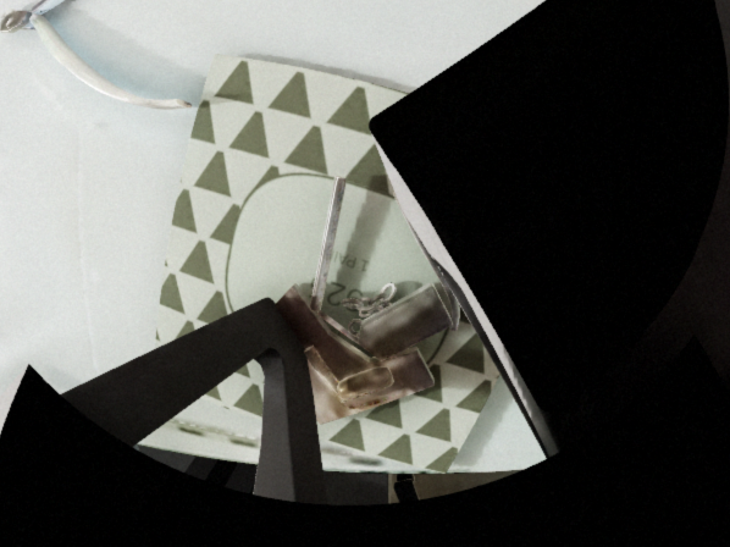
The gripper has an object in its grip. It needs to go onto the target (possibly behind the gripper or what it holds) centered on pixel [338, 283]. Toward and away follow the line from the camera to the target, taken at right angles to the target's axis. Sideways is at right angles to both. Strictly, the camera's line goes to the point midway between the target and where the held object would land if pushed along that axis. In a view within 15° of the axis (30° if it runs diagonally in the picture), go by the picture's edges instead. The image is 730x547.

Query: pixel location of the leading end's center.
(357, 318)
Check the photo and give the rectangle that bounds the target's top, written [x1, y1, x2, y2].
[151, 46, 587, 478]
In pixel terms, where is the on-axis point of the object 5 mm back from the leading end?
(355, 326)
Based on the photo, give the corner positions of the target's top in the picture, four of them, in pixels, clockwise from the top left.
(212, 46), (587, 157), (446, 478), (151, 377)
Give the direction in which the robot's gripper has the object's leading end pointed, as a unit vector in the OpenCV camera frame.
[0.12, -0.26, 0.96]
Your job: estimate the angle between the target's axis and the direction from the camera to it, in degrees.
17.8
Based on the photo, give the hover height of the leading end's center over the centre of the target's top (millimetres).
1
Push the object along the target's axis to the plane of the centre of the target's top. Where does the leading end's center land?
(358, 317)
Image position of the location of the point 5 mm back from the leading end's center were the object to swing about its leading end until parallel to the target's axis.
(355, 326)
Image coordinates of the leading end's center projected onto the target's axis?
(338, 284)
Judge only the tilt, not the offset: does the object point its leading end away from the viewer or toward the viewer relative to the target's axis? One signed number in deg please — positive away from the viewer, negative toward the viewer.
-0.3
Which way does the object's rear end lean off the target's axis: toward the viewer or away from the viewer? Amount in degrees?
0.3 deg away
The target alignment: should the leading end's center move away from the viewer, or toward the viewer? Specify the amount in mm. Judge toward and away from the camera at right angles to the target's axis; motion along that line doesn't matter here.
6 mm toward
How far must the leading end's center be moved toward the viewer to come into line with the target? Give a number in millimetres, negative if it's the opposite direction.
6
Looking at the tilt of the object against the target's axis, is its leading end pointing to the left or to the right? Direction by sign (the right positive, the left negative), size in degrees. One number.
-0.4
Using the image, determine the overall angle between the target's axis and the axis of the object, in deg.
0.5
